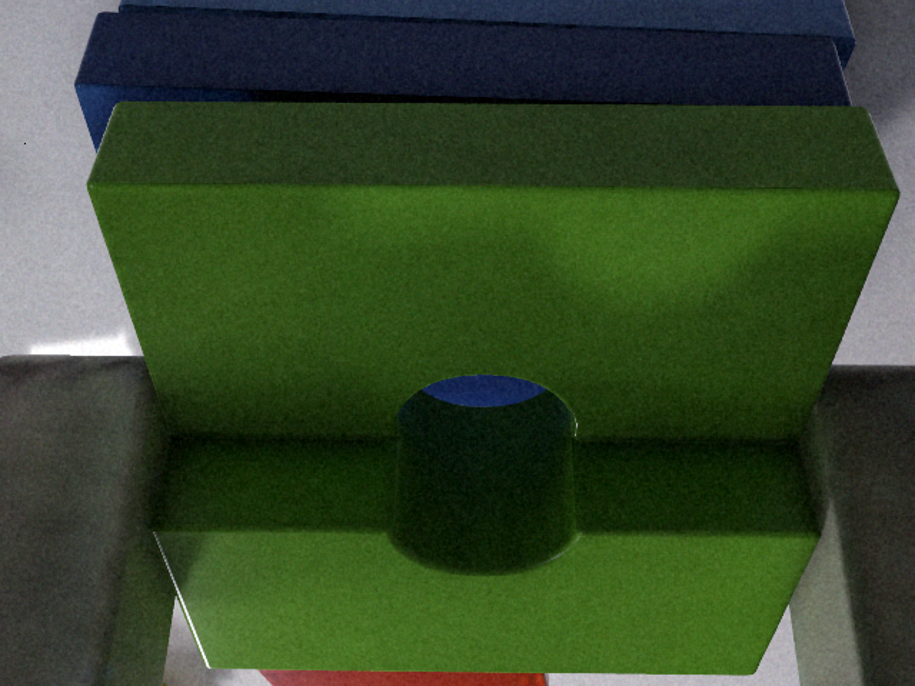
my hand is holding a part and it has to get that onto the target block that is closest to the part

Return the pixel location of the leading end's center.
(483, 353)
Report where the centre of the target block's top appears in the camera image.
(454, 329)
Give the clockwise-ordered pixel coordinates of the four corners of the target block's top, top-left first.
(65, 80), (863, 108), (694, 482), (197, 468)
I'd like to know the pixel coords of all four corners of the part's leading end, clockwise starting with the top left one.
(111, 99), (872, 105), (727, 518), (232, 513)
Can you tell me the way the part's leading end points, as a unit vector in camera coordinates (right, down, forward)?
[0.01, -0.75, 0.66]
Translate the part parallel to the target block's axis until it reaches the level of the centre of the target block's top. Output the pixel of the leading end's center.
(483, 266)
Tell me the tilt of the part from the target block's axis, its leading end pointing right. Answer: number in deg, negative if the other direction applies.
0
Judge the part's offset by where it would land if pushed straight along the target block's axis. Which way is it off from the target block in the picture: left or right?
Right
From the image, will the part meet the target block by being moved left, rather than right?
Yes
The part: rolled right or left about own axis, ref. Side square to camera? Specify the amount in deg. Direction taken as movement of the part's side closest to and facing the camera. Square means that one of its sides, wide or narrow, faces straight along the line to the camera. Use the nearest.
Right, 1°
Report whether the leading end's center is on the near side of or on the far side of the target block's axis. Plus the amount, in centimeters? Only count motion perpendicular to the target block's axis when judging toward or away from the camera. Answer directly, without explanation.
Near side, 1.13 cm
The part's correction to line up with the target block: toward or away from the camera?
Away
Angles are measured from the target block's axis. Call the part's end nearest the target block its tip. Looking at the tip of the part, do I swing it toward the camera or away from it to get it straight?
Toward
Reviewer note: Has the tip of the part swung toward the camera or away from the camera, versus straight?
The tip has swung 6° away from the camera.
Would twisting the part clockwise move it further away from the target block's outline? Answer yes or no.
No
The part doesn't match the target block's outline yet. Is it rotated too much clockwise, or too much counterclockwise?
It's rotated too much counterclockwise.
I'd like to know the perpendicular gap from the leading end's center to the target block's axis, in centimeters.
1.18 cm
